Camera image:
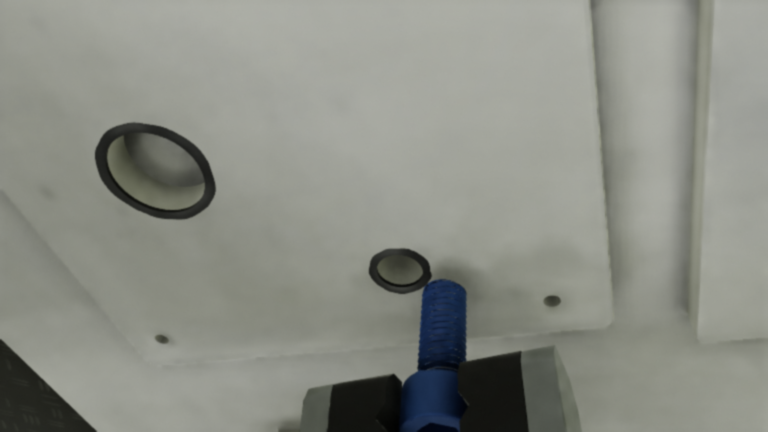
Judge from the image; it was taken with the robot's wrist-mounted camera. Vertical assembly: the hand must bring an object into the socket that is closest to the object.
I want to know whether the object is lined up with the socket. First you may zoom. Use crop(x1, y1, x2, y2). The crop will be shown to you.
crop(270, 122, 580, 432)
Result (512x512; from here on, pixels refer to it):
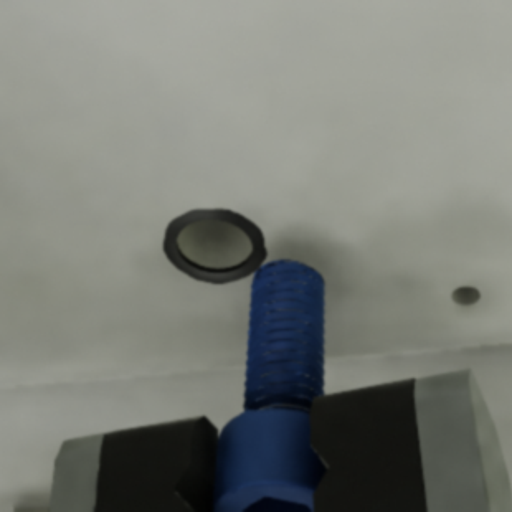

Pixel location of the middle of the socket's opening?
(214,247)

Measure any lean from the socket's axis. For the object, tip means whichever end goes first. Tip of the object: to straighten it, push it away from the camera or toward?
Away

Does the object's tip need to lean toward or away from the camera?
It needs to lean away from the camera.

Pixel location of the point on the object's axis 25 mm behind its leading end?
(280,487)

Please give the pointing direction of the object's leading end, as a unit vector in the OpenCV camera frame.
[0.10, -0.70, 0.70]

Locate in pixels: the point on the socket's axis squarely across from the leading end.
(208,289)

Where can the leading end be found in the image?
(288,280)

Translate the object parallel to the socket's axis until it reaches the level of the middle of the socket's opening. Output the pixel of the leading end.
(290,237)

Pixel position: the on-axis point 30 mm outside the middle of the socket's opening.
(186,468)

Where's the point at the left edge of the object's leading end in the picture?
(251,277)

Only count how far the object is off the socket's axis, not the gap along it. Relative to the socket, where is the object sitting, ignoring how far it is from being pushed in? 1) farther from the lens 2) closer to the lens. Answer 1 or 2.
2

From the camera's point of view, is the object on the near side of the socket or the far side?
The near side.

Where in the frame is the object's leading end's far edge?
(285,302)

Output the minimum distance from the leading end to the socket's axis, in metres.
0.009 m
